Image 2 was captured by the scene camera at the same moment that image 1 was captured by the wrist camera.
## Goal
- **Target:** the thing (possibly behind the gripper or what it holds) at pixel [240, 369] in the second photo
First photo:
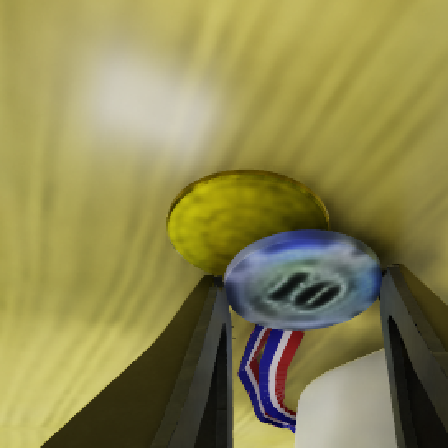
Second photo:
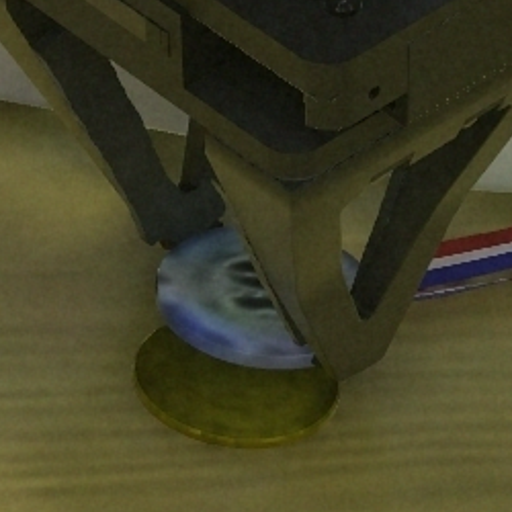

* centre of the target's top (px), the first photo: [253, 239]
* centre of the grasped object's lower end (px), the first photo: [303, 280]
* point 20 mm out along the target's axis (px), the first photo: [254, 314]
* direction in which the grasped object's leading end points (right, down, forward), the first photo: [-0.08, -0.85, 0.52]
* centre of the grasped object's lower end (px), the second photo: [265, 302]
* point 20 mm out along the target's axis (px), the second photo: [254, 278]
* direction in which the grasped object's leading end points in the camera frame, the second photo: [-0.13, 0.81, 0.57]
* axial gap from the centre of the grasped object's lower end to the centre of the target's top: 1.4 mm
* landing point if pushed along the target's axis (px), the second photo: [264, 308]
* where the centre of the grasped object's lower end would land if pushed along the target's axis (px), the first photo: [303, 276]
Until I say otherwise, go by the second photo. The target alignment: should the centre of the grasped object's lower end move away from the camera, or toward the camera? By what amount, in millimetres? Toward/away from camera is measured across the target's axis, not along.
19.2 mm toward
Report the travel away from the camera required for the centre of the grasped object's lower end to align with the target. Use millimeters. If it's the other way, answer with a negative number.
-19.2
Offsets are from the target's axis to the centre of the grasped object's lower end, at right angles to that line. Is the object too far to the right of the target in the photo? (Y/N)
Y
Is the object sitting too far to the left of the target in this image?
No
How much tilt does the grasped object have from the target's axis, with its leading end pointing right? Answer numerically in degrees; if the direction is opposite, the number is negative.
1
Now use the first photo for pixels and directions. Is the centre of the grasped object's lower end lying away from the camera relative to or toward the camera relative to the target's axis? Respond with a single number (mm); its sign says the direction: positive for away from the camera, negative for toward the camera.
15.5
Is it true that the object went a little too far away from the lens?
Yes
